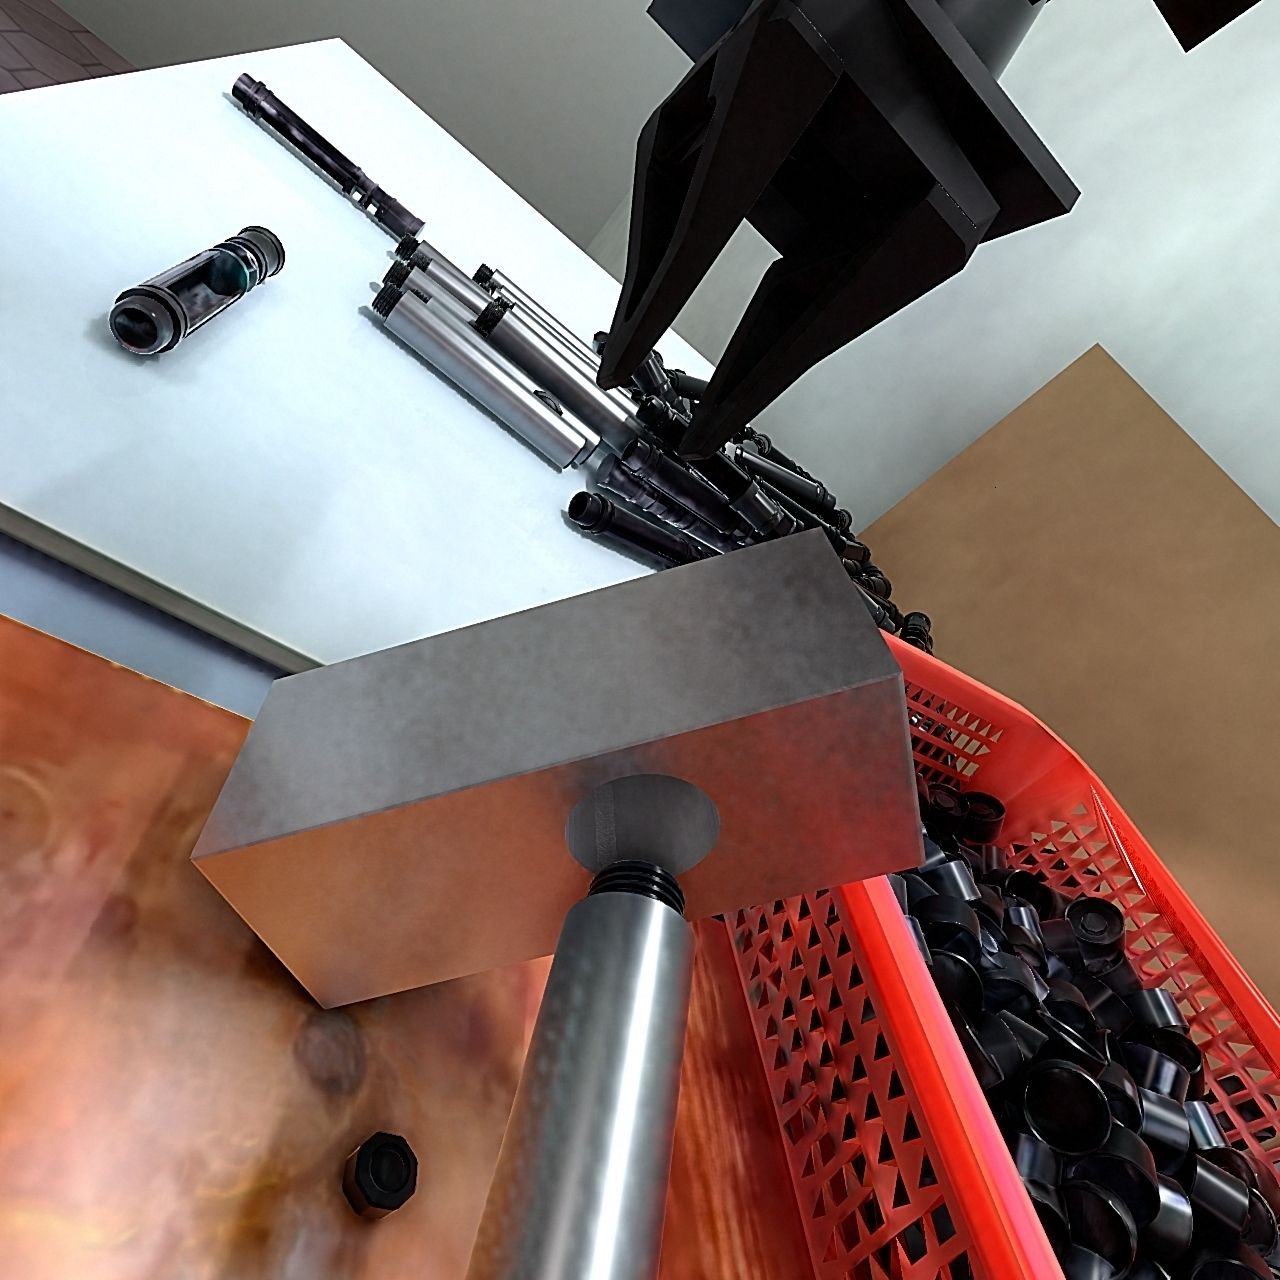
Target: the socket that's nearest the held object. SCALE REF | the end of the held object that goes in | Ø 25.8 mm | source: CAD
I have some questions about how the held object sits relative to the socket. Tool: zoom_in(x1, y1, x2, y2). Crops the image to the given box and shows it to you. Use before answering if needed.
zoom_in(210, 630, 860, 1280)
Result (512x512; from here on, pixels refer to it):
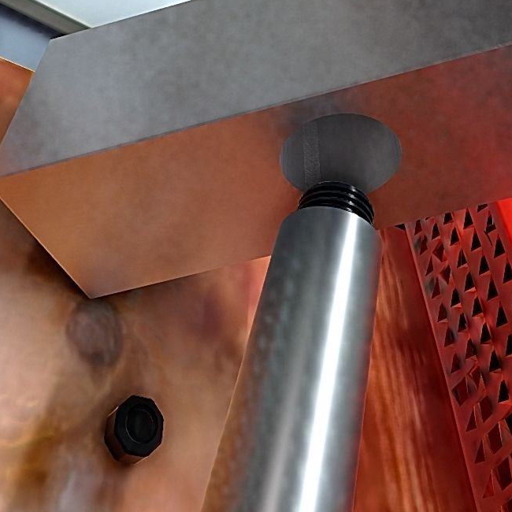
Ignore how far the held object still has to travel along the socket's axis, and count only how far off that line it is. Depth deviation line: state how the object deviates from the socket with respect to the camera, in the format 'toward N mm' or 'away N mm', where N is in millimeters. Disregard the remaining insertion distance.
away 11 mm
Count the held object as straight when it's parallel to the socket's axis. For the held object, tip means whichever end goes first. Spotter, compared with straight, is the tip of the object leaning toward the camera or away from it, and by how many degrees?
Away from the camera, 2°
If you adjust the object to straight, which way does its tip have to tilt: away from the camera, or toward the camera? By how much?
Toward the camera, 2 degrees
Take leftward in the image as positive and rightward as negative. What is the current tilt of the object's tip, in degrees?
-13°
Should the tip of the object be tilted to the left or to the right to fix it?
The tip should be tilted to the left.
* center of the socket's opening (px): (341, 158)
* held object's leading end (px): (337, 204)
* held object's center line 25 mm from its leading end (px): (320, 291)
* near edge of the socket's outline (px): (336, 113)
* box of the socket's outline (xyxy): [279, 113, 401, 199]
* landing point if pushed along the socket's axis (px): (336, 189)
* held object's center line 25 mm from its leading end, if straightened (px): (345, 293)
